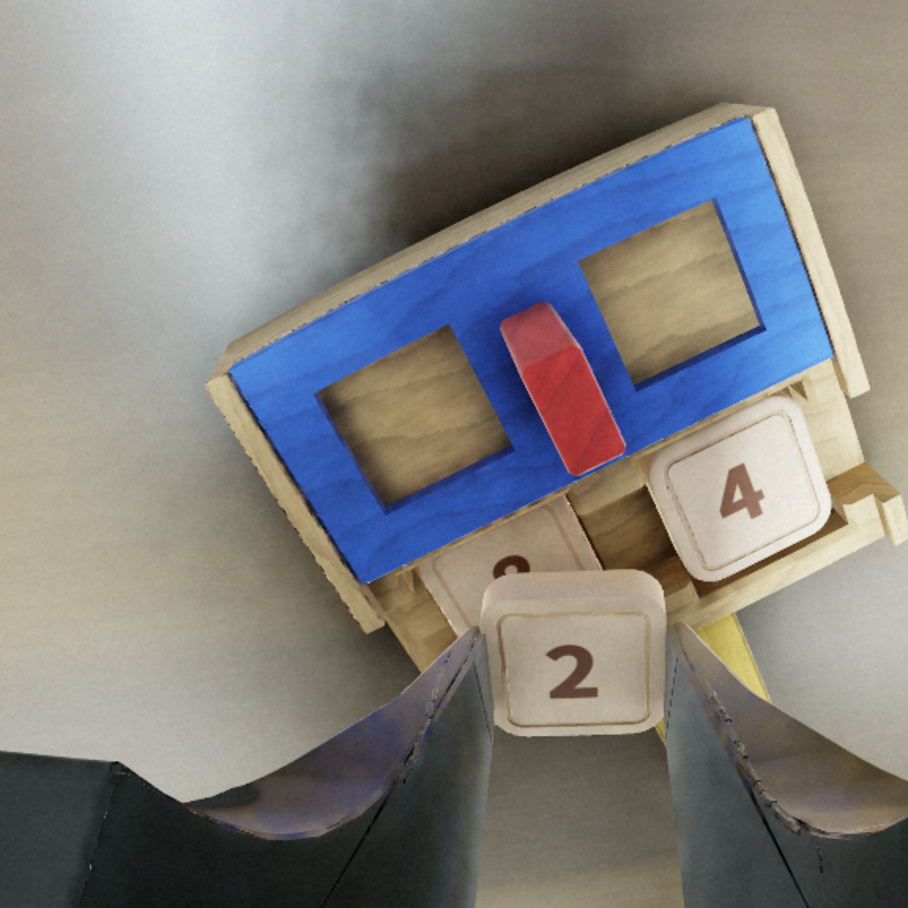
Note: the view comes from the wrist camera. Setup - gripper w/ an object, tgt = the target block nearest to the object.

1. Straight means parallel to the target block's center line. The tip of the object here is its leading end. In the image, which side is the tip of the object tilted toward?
Right
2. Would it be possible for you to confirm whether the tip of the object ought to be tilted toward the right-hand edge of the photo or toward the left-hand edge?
It ought to be tilted toward the left-hand edge.
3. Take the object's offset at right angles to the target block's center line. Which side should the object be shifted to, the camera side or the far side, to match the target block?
The camera side, 5 mm.
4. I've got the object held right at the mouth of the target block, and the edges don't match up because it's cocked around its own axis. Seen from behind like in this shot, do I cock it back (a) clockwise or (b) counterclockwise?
b
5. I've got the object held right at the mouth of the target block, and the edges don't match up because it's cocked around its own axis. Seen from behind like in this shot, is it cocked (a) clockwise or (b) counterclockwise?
a
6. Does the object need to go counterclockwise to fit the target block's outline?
Yes
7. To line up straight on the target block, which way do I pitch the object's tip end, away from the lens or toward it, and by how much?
Away from the lens, 2°
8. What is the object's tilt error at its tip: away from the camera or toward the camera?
The tip is off by 2° toward the camera.
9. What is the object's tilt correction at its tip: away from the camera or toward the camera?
The tip needs 2° away from the camera.
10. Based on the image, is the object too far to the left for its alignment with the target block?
No
